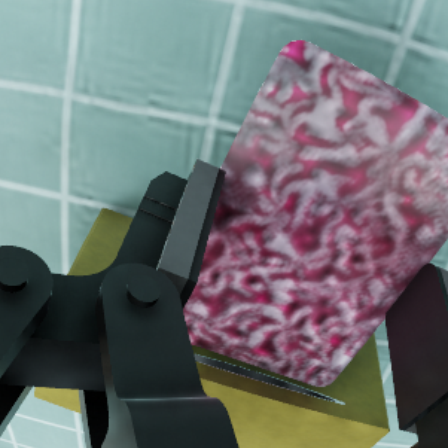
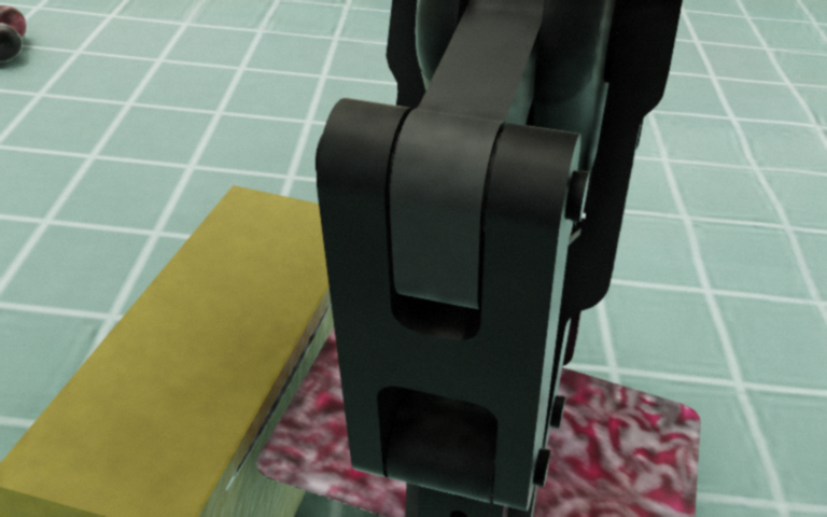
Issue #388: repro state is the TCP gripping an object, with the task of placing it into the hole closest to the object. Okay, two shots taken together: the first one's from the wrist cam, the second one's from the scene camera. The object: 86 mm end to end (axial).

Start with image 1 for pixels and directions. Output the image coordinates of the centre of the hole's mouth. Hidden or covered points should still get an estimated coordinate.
(246, 373)
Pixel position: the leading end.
(240, 361)
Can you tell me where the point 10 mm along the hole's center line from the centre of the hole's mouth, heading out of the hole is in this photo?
(260, 352)
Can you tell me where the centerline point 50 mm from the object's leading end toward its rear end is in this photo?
(325, 227)
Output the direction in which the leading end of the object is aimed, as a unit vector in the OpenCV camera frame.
[-0.47, 0.75, 0.47]
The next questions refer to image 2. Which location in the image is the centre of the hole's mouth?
(288, 380)
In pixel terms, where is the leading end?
(303, 379)
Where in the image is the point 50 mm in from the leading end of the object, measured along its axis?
(524, 449)
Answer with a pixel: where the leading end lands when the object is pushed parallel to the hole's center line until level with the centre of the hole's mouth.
(293, 377)
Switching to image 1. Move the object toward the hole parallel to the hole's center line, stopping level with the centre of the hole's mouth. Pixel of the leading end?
(237, 365)
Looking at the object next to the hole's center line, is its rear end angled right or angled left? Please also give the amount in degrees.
0 deg
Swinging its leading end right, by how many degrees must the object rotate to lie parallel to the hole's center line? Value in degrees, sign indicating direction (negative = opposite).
0
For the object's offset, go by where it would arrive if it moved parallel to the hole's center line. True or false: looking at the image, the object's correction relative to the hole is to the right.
True
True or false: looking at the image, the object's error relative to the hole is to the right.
False
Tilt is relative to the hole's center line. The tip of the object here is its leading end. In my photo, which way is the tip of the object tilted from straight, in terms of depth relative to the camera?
Toward the camera
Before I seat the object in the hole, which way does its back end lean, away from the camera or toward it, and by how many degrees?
Away from the camera, by 4 degrees.
